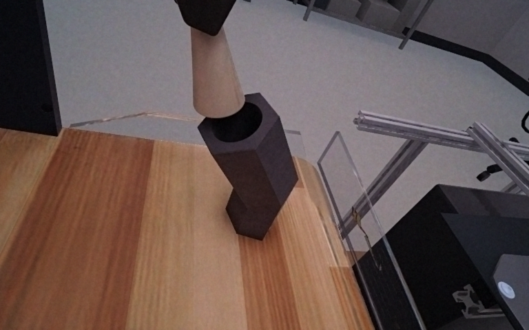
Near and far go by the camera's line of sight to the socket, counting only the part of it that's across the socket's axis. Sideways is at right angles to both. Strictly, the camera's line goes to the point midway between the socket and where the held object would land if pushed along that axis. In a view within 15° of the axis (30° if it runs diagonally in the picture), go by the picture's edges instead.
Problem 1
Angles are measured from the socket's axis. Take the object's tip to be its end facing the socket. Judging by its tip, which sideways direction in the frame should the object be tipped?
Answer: Right
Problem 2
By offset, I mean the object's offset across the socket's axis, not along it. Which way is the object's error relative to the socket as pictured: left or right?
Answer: Left
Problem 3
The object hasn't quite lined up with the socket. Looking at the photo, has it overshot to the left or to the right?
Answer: It has overshot to the left.
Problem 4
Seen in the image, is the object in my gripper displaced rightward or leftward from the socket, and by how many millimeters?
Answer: Leftward, 3 mm
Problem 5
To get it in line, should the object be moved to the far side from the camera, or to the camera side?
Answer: To the camera side, 10 mm.
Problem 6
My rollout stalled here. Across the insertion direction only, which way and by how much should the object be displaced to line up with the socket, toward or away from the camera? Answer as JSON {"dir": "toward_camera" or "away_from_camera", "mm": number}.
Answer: {"dir": "toward_camera", "mm": 10}
